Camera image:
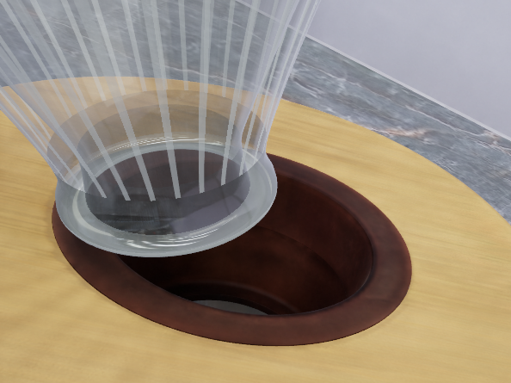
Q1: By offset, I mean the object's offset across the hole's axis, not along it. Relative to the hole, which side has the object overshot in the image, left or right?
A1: Left
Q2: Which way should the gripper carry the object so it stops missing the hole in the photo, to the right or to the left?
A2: It should carry it to the right.
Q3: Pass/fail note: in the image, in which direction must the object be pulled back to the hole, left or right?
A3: Right
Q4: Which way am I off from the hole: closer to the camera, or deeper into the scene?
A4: Closer to the camera.
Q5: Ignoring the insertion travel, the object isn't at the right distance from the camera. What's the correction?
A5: Move it farther from the camera.
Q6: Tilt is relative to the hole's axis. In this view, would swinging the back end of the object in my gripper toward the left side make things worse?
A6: Yes
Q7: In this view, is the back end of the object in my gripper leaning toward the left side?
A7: Yes
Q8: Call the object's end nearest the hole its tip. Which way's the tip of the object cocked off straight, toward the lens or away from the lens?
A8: Away
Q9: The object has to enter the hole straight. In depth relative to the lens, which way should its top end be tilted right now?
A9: Away from the lens
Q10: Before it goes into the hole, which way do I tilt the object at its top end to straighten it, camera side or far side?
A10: Far side
